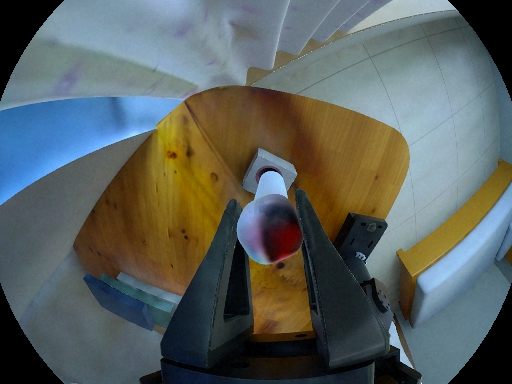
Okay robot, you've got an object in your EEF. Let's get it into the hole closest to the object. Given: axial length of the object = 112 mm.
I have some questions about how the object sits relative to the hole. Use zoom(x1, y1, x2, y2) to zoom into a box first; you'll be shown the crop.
zoom(220, 150, 340, 270)
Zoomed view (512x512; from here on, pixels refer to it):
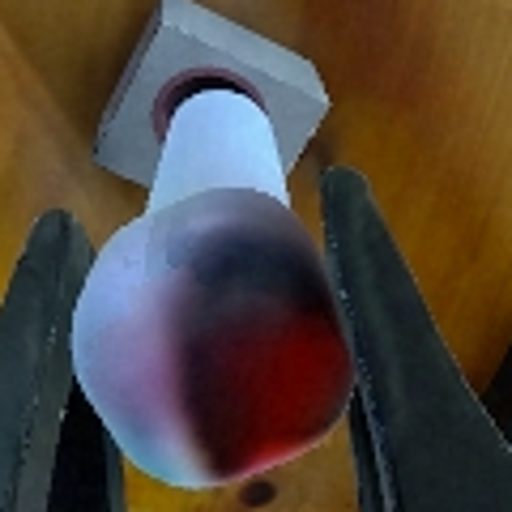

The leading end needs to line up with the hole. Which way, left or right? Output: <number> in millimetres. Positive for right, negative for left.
-2

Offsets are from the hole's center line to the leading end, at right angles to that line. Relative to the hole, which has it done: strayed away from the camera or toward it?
toward

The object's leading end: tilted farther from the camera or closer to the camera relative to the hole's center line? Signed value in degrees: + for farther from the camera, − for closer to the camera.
9.7

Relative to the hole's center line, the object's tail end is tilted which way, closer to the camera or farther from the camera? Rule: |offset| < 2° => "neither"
Closer

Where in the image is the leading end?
(221, 139)

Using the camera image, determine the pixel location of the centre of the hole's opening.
(209, 119)

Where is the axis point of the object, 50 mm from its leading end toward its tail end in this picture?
(222, 208)

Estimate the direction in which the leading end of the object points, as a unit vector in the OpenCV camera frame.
[0.08, -0.29, 0.96]

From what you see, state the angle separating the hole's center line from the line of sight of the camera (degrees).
22.1°

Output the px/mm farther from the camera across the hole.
3.5

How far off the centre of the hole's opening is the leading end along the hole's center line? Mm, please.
Hard to tell from this far: about 15 to 37 mm. A closer look would help.

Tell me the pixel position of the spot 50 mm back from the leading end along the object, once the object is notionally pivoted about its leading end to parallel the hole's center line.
(231, 252)

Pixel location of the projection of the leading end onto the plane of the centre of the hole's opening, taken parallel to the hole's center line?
(217, 101)
